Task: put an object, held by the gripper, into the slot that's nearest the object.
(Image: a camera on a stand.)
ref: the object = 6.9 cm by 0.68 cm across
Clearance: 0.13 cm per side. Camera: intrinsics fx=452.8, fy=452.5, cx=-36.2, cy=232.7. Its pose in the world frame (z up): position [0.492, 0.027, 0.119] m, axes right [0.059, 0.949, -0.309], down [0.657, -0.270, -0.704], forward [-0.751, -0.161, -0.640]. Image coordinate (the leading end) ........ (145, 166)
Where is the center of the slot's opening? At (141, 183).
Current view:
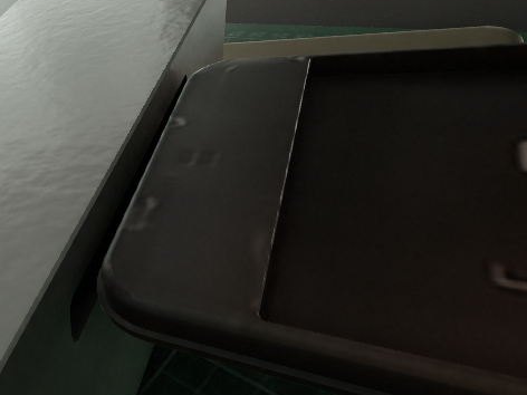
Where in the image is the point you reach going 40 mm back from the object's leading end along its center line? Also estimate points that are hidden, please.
(456, 187)
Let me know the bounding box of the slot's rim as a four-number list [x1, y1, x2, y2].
[70, 77, 188, 341]
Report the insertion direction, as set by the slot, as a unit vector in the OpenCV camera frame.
[-0.80, -0.17, 0.57]
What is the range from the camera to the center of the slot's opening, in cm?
9.5 cm
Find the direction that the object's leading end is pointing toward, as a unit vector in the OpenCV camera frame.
[-0.81, -0.15, 0.57]
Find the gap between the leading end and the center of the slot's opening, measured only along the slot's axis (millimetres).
1.4 mm
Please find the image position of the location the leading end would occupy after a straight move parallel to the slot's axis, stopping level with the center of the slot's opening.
(138, 166)
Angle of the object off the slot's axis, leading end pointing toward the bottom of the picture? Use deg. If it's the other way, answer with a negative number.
1
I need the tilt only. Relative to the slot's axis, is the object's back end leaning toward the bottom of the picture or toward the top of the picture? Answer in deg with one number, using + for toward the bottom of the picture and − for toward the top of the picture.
-1
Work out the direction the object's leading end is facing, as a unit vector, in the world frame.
[-0.58, -0.82, -0.01]
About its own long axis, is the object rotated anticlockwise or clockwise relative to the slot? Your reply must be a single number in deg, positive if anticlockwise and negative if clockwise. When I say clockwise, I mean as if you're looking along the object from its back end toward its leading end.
1
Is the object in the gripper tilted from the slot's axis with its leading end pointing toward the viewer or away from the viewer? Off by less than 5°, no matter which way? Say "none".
none
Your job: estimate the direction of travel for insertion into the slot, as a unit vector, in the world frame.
[-0.58, -0.81, 0.00]
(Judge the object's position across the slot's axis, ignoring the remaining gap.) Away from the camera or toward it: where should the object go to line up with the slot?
Away from it
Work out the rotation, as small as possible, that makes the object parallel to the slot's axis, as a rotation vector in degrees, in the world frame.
[0, 0, -1]
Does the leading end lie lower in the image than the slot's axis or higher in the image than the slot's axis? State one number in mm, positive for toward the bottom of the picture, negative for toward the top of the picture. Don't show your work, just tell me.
-3.1
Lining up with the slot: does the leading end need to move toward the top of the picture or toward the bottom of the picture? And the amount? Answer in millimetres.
Down, 3.1 mm
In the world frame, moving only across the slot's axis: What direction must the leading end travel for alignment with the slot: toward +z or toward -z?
-z
